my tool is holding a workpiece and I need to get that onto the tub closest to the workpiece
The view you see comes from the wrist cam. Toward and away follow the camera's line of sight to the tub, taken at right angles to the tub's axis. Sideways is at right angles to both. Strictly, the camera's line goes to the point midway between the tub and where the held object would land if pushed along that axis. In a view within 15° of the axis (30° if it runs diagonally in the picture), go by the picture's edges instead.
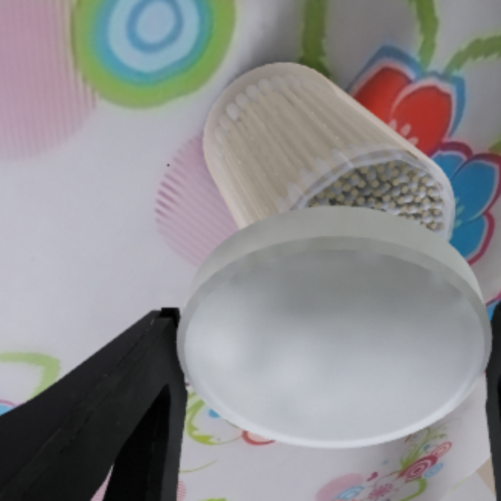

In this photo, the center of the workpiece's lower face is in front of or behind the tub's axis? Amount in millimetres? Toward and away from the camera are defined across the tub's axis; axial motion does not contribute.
20 mm in front
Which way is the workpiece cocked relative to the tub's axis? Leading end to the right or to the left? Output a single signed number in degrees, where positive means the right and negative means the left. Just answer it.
21
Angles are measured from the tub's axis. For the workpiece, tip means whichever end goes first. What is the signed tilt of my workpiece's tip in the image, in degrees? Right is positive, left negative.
21°
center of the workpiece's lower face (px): (335, 331)
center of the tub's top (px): (369, 246)
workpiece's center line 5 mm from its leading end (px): (335, 351)
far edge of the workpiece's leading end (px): (392, 408)
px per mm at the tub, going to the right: 4.0
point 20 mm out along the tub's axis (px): (410, 294)
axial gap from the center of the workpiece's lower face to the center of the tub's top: 32 mm
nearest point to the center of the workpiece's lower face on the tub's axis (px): (439, 327)
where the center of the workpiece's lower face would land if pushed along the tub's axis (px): (276, 238)
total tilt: 23 degrees
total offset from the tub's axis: 26 mm
